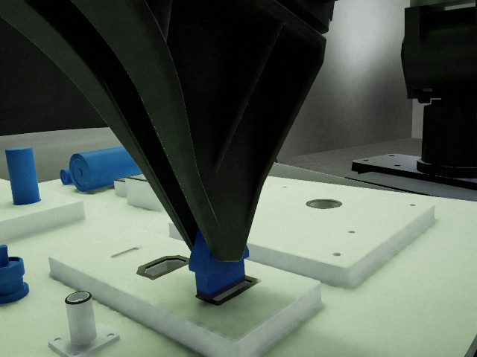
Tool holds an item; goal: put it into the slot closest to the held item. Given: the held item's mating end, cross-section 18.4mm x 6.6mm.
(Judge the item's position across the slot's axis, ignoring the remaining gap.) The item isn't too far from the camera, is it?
No, it isn't.
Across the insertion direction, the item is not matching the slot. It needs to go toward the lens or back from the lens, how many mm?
Back from the lens, 3.3 mm.
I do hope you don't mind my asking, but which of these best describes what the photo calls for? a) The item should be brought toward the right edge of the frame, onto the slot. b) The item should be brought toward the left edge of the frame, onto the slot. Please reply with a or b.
a
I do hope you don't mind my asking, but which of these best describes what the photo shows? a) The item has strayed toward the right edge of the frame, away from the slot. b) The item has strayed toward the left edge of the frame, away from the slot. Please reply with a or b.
b
